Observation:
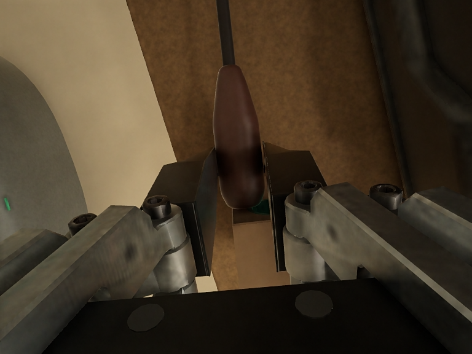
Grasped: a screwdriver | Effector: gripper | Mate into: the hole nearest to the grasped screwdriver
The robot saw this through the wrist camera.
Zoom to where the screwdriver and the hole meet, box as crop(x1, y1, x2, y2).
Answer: crop(110, 10, 350, 250)
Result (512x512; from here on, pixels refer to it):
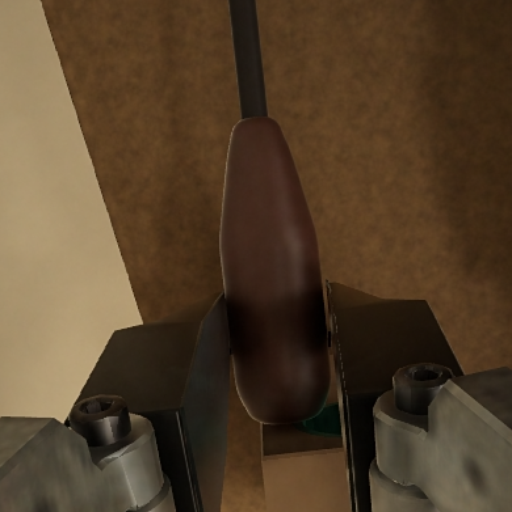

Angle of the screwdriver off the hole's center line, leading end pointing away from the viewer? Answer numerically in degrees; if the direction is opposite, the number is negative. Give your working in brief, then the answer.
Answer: If it were straight, the screwdriver would be seen about 75° from end-on
It's seen about 78° from end-on
Its back end leans 78 - 75 = 3° away from the viewer, so its leading end points toward the viewer
Answer: -3

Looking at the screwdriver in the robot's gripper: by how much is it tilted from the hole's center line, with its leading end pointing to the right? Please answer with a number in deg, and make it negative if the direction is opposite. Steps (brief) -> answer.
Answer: Leading end at x=287, y=418
50 mm back along its center line: x=256, y=131
If it were straight, that would be at x=256, y=128
The difference has a component of 1.4 px to the left
At about 5.97 px/mm, that's 1.4 / 5.97 = 0.2 mm
Its back end leans asin(0.2 / 50) = 0° that way
Answer: 0

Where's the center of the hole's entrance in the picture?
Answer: x=364, y=416

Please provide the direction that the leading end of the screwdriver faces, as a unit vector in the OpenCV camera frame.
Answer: [0.11, 0.99, 0.12]

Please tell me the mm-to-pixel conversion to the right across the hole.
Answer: 5.8

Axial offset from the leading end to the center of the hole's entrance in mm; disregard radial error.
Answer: 0.5 mm
